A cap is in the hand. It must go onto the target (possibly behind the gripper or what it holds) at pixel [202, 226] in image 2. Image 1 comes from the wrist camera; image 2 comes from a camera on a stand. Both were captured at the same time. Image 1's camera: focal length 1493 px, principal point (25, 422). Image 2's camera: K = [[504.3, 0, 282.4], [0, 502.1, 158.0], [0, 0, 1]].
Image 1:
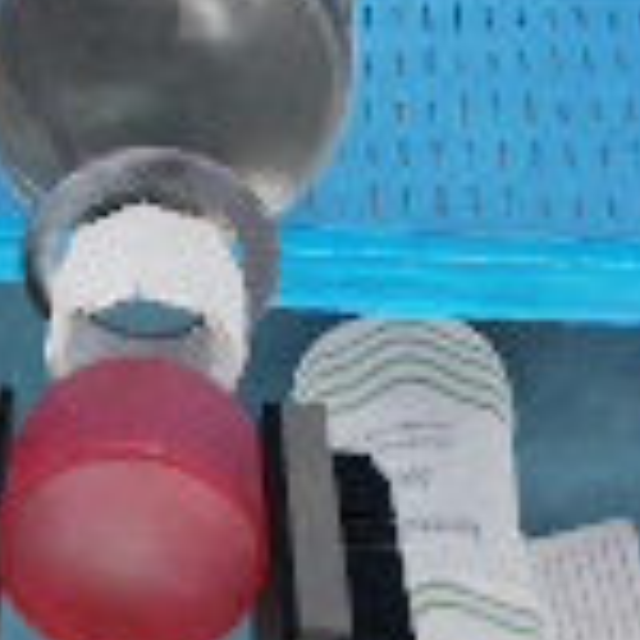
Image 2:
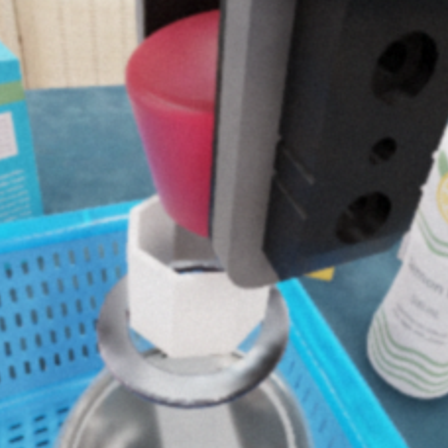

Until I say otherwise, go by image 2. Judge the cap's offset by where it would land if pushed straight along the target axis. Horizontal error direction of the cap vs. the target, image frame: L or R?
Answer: R

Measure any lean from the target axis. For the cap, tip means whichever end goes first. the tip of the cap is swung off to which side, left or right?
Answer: right

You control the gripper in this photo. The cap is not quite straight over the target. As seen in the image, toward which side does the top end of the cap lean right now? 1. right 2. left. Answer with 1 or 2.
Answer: 2

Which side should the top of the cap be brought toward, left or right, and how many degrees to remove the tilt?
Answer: Right, 11°

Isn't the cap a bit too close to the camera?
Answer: No

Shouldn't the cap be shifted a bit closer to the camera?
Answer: Yes

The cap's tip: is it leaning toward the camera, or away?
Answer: away

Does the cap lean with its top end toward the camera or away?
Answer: toward
